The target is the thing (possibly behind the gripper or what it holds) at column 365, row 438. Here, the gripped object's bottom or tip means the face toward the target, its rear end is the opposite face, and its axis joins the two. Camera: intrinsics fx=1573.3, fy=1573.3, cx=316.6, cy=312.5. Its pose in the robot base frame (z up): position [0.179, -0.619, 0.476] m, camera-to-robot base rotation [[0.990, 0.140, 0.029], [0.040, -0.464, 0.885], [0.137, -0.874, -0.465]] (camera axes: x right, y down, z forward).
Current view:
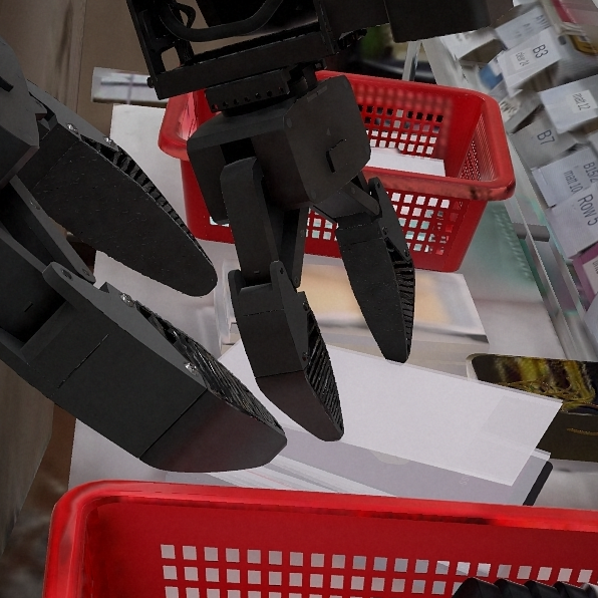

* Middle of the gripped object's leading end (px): (371, 401)
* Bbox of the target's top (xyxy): [173, 351, 551, 539]
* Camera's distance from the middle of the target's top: 80.9 cm
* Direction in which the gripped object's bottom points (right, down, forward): [-0.04, 0.90, 0.44]
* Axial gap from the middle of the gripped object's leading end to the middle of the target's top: 21.5 mm
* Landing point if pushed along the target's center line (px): (365, 437)
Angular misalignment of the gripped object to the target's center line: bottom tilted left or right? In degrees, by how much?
Right, 6°
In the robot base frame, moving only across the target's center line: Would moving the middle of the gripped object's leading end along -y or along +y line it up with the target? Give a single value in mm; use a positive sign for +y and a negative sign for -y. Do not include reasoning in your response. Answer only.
-0.9
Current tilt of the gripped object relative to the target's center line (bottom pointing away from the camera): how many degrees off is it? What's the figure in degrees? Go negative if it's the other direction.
-1
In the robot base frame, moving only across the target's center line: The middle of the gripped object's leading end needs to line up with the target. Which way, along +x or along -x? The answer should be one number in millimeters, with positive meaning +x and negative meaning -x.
0.3
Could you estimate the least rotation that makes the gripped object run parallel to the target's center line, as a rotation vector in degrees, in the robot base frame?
[2, 5, 0]
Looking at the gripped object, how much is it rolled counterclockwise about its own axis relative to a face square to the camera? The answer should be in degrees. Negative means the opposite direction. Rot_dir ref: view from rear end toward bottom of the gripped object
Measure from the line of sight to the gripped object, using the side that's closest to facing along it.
-20
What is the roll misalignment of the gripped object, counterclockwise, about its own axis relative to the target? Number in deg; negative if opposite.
-1
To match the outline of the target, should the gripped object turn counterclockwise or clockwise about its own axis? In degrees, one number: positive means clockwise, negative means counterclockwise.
-1
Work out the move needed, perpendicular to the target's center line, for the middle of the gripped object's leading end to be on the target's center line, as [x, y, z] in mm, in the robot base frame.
[0.3, -0.9, 0.0]
